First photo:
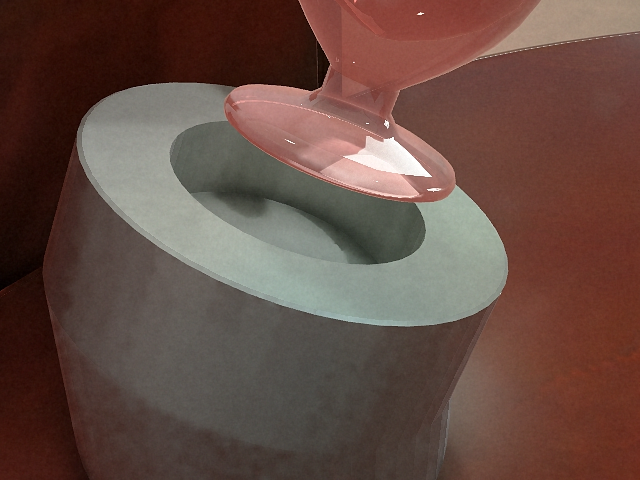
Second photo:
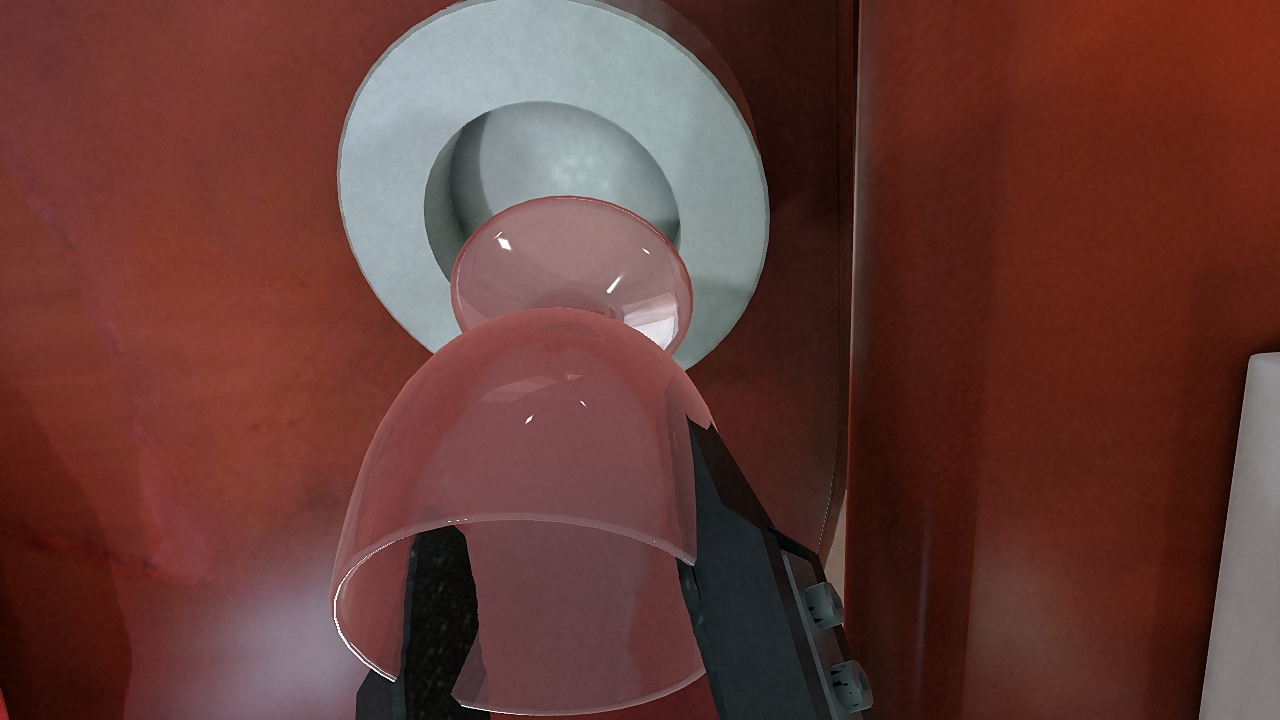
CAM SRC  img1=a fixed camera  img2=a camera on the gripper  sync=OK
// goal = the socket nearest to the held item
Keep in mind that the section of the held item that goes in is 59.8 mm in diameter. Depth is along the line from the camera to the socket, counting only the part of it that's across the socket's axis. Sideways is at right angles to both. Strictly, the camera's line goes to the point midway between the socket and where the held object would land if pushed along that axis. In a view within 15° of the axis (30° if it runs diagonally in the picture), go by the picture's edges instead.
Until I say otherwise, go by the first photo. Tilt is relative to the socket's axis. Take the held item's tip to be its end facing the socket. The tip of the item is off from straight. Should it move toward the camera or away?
away
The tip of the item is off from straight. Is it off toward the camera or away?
toward
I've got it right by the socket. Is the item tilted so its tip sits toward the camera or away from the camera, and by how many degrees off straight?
Tip toward the camera, 7°
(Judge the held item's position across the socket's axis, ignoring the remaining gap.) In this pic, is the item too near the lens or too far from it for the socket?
Too far
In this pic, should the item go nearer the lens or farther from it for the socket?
Nearer
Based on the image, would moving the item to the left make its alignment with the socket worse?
No
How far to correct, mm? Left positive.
5 mm
